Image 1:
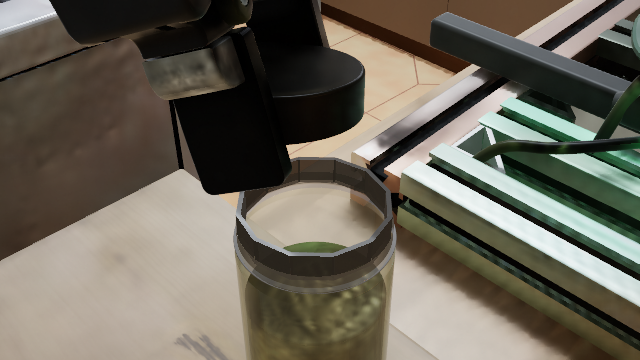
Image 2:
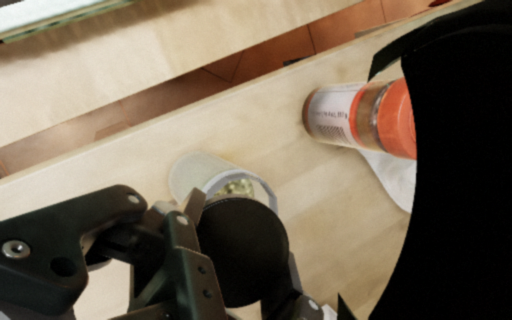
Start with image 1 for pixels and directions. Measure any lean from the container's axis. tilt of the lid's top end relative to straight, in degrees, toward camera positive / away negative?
-12°

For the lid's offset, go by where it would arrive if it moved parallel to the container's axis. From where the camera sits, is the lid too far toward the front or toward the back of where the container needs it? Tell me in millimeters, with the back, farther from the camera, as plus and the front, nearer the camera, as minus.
+11.8 mm

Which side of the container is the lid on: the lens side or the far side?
the far side

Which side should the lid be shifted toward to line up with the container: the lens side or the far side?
the lens side

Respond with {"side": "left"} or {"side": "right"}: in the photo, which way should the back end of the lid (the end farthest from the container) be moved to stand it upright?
{"side": "left"}

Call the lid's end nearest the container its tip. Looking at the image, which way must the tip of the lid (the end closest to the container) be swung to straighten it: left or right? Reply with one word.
right

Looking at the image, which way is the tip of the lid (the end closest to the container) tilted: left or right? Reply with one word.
left

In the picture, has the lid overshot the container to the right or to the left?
It has overshot to the left.

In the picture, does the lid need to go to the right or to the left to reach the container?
It needs to go to the right.
